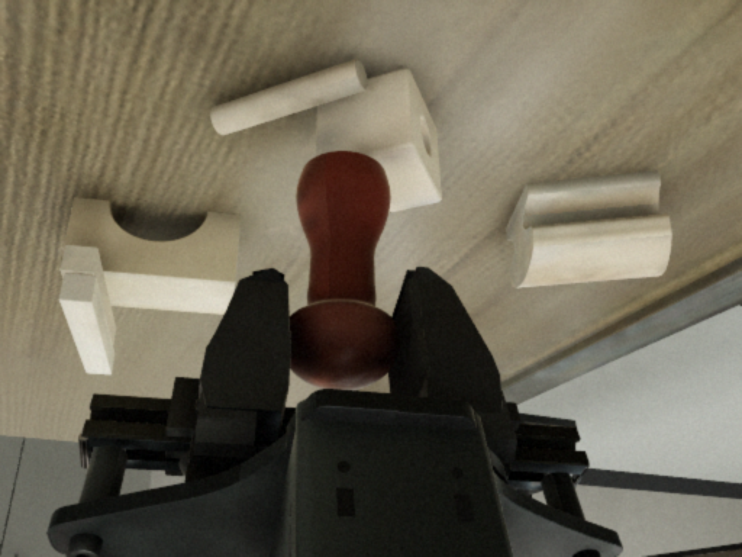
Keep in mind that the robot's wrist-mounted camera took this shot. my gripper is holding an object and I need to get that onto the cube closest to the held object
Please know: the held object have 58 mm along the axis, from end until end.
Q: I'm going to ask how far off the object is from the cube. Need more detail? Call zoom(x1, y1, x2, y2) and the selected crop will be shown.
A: zoom(110, 0, 560, 450)
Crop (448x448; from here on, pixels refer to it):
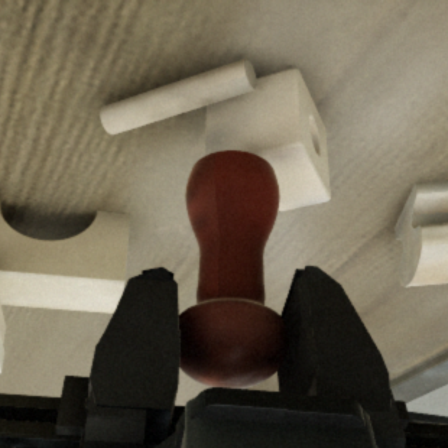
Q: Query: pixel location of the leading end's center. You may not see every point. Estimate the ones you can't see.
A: (233, 174)
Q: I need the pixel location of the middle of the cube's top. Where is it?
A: (270, 187)
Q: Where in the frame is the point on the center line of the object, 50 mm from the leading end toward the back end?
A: (229, 351)
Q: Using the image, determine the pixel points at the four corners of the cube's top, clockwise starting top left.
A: (203, 169), (301, 145), (331, 203), (243, 222)
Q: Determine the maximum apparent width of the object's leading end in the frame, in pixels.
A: 86 px
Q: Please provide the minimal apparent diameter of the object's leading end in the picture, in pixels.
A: 50 px
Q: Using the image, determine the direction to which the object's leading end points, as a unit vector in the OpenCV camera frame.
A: [0.00, -0.89, 0.45]
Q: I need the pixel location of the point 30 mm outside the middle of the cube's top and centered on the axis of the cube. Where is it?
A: (272, 279)
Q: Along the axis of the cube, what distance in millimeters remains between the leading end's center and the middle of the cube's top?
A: 6.6 mm
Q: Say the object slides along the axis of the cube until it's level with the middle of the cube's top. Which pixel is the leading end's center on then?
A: (233, 154)
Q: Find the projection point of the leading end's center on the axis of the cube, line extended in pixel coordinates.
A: (270, 206)
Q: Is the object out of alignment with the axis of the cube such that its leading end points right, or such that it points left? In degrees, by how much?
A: Right, 1°
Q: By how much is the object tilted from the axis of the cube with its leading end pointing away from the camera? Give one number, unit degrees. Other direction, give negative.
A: 0
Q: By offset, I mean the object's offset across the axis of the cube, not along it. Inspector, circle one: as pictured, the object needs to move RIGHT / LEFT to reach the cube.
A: Right
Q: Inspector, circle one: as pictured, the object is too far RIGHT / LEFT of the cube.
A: Left
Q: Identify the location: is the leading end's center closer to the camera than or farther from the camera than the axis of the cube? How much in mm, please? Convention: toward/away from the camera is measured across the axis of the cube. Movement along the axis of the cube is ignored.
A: Closer, 15.5 mm
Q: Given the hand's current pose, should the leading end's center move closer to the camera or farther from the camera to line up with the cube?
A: Farther
